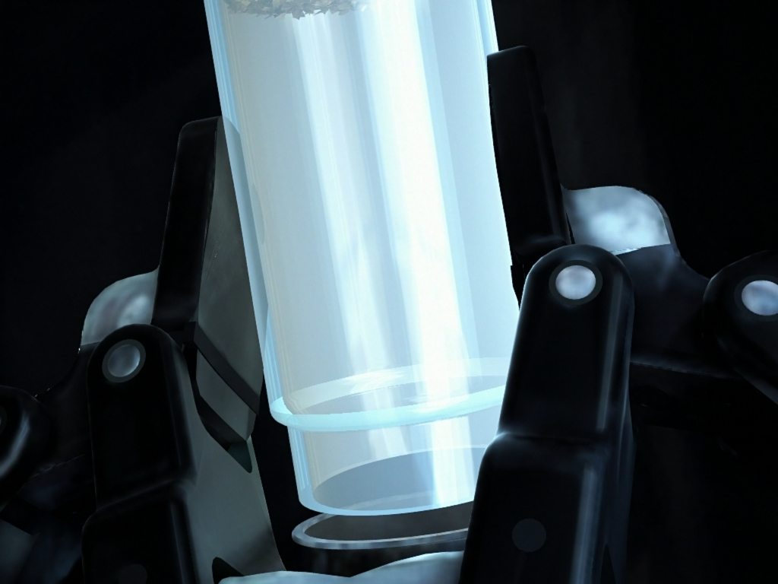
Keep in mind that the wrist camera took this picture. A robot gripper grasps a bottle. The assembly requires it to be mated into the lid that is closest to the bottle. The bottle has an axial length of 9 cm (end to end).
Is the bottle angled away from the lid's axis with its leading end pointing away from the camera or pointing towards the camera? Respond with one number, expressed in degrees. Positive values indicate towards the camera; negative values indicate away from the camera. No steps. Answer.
-6

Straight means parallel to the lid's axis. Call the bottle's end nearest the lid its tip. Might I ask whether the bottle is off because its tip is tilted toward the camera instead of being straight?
No

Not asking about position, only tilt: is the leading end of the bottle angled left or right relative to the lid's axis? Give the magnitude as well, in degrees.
Right, 1°

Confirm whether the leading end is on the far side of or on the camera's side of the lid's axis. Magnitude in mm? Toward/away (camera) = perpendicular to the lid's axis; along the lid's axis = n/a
Camera's side, 7.2 mm

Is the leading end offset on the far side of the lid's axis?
No

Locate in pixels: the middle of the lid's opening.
(426, 511)

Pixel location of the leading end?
(421, 476)

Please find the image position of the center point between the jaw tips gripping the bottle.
(367, 121)

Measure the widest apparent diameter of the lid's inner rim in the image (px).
250 px

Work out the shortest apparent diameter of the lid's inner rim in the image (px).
44 px

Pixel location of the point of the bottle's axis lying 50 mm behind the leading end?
(370, 157)

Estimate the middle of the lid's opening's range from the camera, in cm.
15.4 cm

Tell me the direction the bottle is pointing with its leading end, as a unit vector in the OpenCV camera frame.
[0.16, 0.99, 0.04]

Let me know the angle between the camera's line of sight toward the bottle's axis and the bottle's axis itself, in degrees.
76°

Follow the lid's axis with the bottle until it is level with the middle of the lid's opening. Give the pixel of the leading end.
(427, 519)

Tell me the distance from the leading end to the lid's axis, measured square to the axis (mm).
7.2 mm
